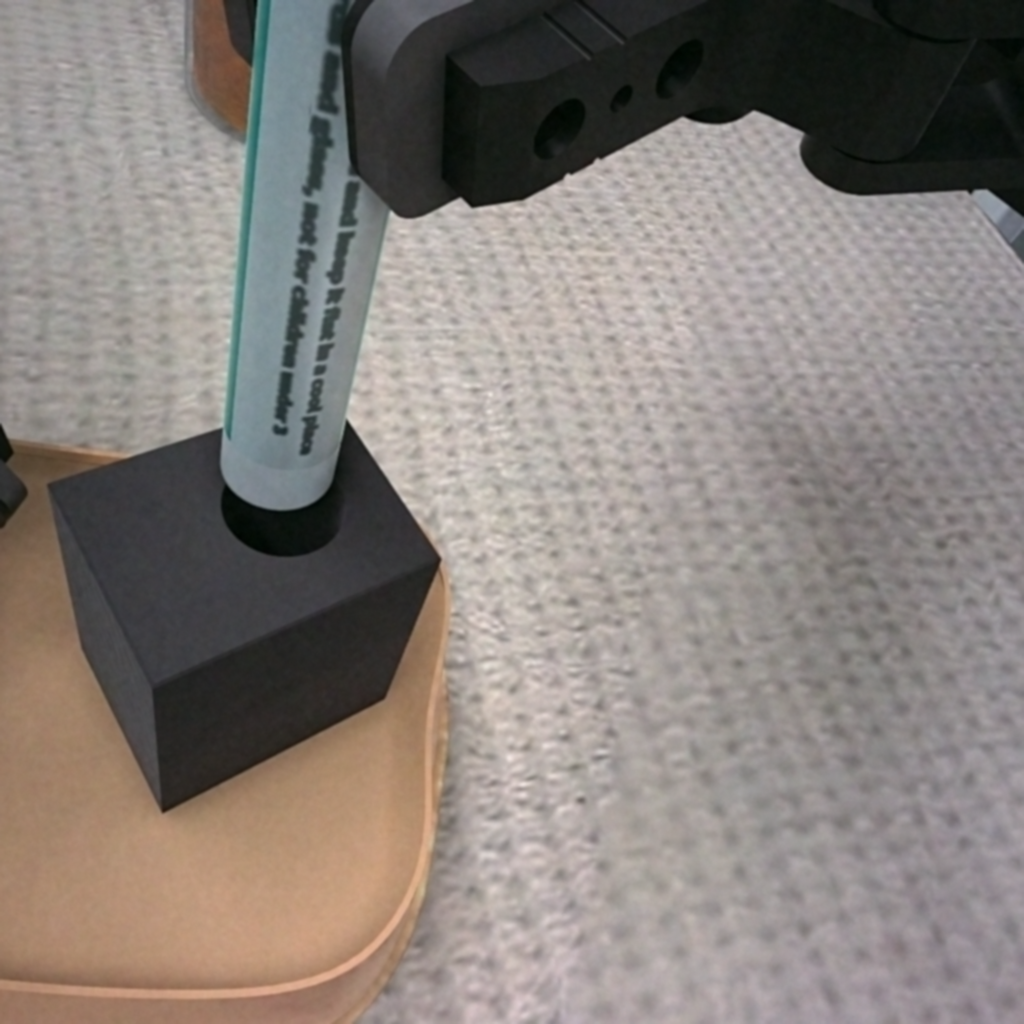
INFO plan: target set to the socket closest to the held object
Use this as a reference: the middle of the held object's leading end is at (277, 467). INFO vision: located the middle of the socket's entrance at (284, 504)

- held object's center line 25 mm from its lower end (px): (295, 349)
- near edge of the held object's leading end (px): (271, 511)
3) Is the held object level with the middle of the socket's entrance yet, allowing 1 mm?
yes
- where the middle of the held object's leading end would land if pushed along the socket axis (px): (277, 470)
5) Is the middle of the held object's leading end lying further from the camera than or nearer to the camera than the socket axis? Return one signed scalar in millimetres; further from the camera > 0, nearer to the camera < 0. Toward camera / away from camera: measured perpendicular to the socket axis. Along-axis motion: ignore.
6.1
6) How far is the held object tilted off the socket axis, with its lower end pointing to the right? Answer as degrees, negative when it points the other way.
-1
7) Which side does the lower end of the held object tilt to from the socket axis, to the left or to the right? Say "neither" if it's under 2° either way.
neither
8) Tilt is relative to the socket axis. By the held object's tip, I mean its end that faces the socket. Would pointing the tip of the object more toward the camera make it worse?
Yes
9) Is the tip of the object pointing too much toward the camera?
Yes
